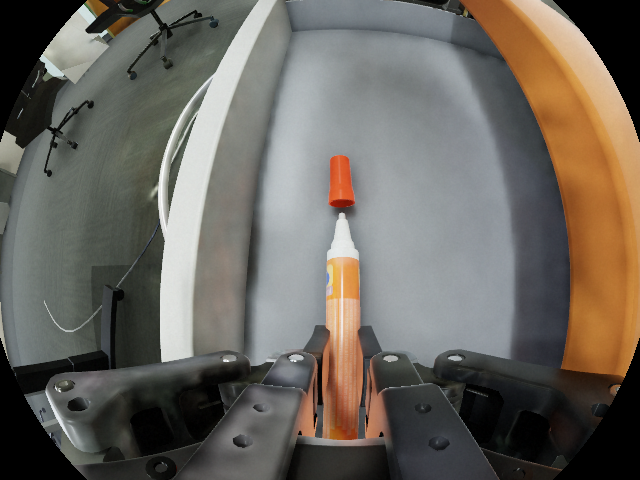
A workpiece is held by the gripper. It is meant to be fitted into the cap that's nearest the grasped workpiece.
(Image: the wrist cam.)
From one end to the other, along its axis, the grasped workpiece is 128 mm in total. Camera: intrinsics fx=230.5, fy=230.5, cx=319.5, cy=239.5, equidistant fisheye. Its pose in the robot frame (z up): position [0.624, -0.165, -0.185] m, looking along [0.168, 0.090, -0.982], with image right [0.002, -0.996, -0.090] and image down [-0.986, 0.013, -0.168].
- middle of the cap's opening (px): (341, 203)
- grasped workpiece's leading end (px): (342, 213)
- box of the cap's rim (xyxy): [330, 199, 353, 207]
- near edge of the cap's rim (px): (341, 199)
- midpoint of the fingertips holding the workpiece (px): (342, 345)
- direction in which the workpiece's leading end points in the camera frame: [0.03, -0.90, 0.44]
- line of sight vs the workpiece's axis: 58°
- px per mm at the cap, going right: 1.9
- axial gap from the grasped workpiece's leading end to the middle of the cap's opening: 4.4 mm
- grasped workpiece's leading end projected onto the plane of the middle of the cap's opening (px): (341, 206)
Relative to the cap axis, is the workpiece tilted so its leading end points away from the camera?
yes
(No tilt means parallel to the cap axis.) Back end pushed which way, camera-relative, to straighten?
Away from the camera.
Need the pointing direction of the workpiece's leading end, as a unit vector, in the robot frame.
[0.96, 0.00, -0.28]
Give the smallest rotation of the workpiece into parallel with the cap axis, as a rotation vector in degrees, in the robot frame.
[0, -16, 1]
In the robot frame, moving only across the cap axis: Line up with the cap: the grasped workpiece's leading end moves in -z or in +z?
+z
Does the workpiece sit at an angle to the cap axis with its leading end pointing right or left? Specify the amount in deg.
right, 1°
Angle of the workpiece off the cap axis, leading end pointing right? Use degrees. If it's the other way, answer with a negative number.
1
